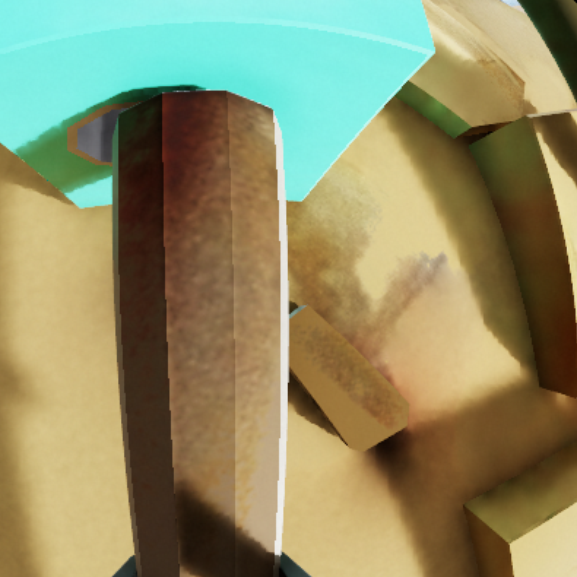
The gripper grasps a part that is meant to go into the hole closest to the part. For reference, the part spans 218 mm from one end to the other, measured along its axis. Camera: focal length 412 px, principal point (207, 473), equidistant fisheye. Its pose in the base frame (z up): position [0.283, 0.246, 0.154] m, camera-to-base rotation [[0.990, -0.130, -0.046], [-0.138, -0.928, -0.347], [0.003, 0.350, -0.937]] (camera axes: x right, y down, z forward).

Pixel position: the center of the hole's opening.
(150, 139)
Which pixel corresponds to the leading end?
(196, 128)
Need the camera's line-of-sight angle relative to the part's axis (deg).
62.2°
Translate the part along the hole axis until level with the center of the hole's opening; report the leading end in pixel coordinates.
(196, 114)
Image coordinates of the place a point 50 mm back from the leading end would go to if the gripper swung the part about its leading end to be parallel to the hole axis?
(200, 349)
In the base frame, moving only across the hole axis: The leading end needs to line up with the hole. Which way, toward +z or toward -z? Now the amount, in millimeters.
-z, 13 mm
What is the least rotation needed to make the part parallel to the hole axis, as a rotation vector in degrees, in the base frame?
[0, 0, 0]
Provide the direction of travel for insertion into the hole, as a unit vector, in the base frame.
[0.12, 0.99, 0.00]
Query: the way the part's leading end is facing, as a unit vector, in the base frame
[0.11, 0.99, -0.01]
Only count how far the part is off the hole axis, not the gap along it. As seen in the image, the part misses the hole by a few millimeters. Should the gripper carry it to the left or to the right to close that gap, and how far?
To the left, 10 mm
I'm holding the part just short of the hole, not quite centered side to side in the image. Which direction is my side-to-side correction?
Leftward.
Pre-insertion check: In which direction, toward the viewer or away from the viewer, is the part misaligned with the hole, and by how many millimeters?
Toward the viewer, 13 mm
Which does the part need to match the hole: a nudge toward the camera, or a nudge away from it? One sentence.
It needs a nudge away from the camera.
